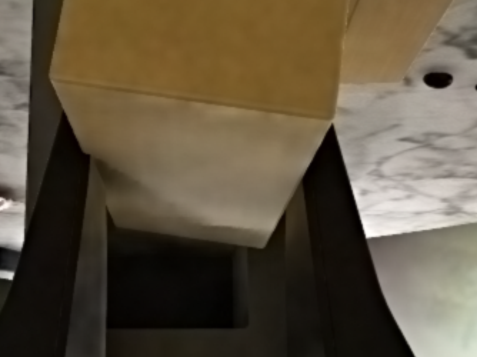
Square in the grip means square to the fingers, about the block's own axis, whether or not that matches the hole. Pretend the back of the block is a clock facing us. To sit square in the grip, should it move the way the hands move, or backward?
It should move backward, 8°.

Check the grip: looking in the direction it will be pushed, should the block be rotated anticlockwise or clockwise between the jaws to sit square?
It should be rotated anticlockwise between the jaws.

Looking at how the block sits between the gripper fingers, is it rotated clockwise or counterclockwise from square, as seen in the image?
Clockwise

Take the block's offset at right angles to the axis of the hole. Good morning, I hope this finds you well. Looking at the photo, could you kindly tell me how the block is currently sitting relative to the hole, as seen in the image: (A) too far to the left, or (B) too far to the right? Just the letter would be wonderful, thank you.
B

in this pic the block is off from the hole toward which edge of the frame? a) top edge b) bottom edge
a

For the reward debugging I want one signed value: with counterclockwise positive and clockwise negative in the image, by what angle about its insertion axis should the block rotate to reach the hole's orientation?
9°

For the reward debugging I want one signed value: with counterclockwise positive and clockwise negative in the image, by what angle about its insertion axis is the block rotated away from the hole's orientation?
-9°

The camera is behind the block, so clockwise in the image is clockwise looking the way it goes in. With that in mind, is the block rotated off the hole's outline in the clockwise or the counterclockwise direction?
It's rotated off in the clockwise direction.
